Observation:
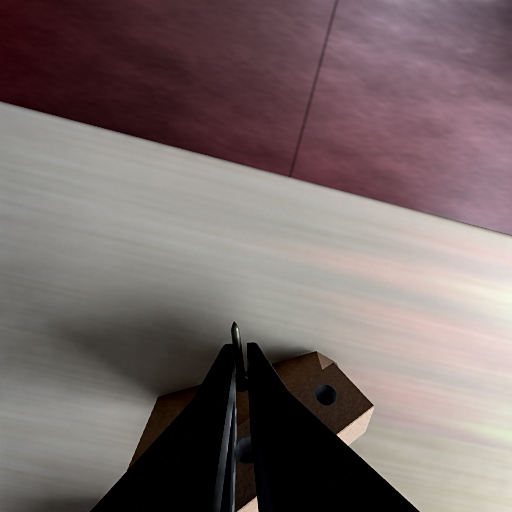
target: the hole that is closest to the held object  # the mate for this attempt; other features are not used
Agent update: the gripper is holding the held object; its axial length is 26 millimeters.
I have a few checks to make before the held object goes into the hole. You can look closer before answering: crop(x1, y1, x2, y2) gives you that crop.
crop(160, 262, 410, 512)
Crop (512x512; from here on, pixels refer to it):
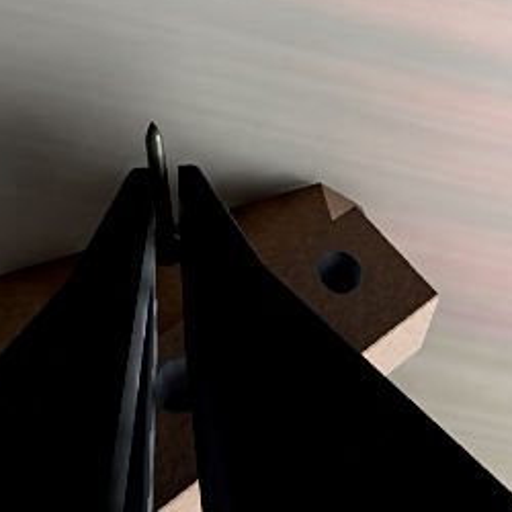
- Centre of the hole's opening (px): (178, 385)
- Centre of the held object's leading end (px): (168, 251)
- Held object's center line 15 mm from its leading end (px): (159, 178)
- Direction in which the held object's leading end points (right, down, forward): [0.08, 0.91, 0.41]
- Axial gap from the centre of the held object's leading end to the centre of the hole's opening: 32.2 mm
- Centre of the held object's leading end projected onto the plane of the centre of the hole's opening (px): (182, 337)
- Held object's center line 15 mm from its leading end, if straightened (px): (159, 200)
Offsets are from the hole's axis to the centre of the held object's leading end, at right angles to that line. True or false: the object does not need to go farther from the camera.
True
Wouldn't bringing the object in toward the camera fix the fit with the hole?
Yes
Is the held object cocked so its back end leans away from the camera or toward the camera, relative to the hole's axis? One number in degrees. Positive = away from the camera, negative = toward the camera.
16
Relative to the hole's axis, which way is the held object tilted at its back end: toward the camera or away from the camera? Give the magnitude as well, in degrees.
16° away
